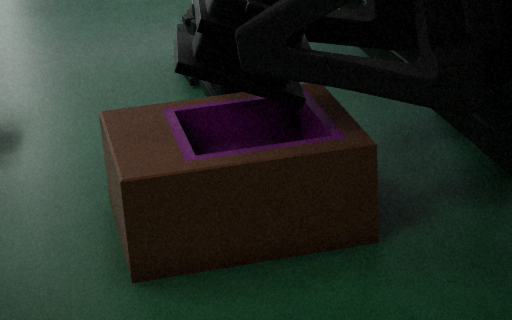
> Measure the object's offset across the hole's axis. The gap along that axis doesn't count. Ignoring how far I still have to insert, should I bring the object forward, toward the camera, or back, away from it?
I should bring it forward.
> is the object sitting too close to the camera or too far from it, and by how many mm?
too far from the camera, 2.0 mm
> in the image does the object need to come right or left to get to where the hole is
right
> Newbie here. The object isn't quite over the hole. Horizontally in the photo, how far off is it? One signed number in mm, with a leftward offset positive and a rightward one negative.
+3.9 mm
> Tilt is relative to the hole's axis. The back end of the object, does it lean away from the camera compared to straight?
Yes
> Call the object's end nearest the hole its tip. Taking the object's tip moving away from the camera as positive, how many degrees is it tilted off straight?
-3.2°
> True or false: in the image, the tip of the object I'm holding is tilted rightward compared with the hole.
False
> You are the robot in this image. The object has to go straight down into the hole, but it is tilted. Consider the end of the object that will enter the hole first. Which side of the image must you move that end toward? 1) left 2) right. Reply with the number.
2
